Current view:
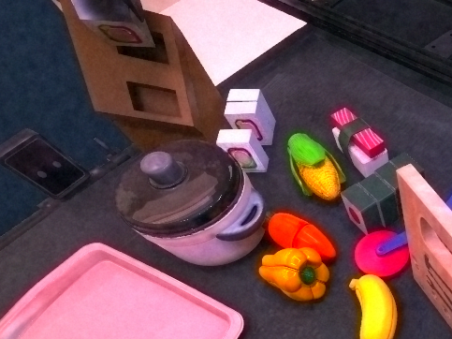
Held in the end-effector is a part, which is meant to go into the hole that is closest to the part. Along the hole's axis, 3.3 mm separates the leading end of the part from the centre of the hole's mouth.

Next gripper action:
Twist the part 10 degrees clockwise, as seen from its tail end. Shift the part 6.8 mm right and 6.2 mm toward the bottom of the picture. Then push it straight in.
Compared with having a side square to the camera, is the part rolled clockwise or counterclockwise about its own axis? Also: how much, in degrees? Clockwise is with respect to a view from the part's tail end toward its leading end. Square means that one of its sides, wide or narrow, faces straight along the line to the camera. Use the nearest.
33 degrees clockwise
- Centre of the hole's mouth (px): [140, 43]
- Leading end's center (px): [126, 31]
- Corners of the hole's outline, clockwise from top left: [109, 20], [162, 33], [169, 65], [118, 54]
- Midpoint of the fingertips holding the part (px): [115, 13]
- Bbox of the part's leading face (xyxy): [94, 13, 156, 47]
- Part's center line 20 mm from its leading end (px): [112, 16]
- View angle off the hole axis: 26 degrees
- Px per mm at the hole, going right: 1.3
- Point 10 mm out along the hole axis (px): [134, 37]
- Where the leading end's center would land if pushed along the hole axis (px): [128, 33]
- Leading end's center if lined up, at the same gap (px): [138, 41]
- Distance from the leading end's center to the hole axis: 9.2 mm
